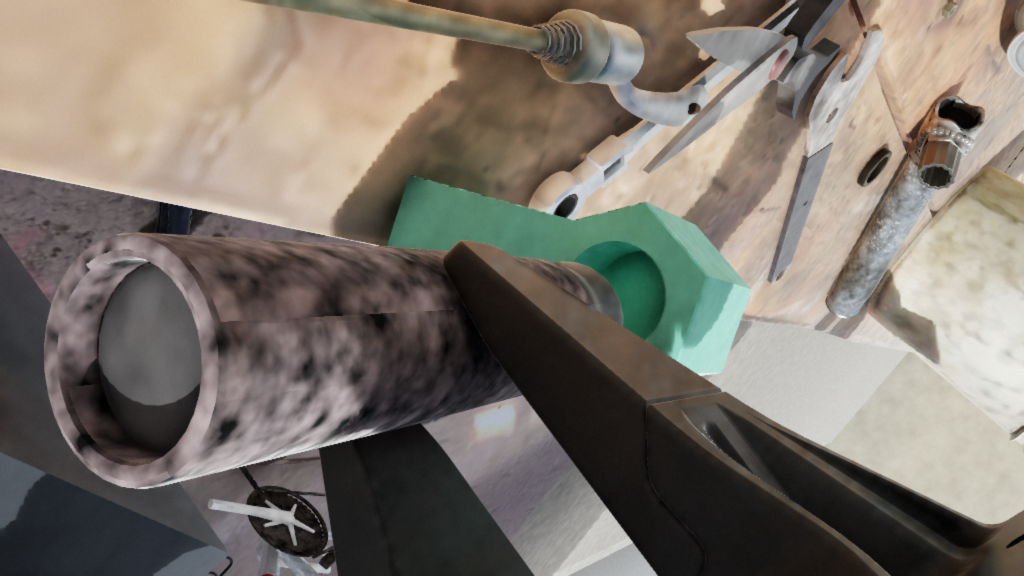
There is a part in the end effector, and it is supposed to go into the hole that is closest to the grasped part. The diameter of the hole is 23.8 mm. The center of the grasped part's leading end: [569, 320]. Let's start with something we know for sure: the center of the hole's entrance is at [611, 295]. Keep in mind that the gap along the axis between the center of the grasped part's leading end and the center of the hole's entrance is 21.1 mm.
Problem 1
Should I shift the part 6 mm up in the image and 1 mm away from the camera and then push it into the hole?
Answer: No. Swing the part's tail end 4° up in the image, pivoting on its leading end. Then make that move, and push it straight in.

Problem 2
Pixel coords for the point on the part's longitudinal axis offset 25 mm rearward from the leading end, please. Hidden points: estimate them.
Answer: [508, 325]

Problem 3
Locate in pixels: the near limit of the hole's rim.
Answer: [665, 303]

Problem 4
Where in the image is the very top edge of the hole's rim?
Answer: [619, 240]

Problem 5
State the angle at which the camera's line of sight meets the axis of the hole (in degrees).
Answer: 23

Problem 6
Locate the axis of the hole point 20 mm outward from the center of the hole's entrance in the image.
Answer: [572, 288]

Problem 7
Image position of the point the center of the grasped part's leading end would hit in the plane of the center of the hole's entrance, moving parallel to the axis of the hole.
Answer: [611, 324]

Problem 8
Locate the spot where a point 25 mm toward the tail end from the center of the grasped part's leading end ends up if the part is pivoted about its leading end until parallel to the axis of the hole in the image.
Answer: [505, 313]

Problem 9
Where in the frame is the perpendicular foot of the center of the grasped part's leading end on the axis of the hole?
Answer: [570, 288]
